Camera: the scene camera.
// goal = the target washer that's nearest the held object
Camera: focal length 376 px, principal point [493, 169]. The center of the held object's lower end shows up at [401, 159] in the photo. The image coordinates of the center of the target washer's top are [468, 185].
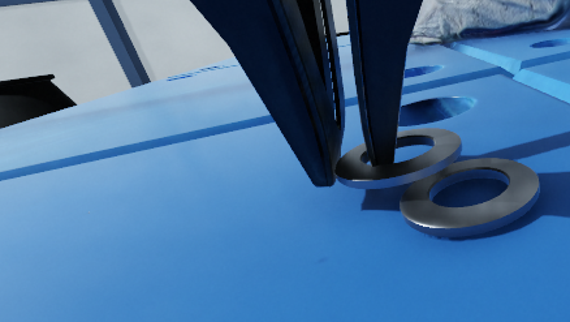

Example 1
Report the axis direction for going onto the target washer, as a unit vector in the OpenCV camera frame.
[0.15, 0.90, 0.41]
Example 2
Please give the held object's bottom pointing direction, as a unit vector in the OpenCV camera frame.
[0.15, 0.90, 0.41]
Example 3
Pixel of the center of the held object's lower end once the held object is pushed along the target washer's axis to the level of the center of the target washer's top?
[405, 173]
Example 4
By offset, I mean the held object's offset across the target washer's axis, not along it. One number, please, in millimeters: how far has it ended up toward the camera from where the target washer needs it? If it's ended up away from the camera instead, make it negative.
-14.9 mm
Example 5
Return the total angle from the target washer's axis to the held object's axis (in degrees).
0
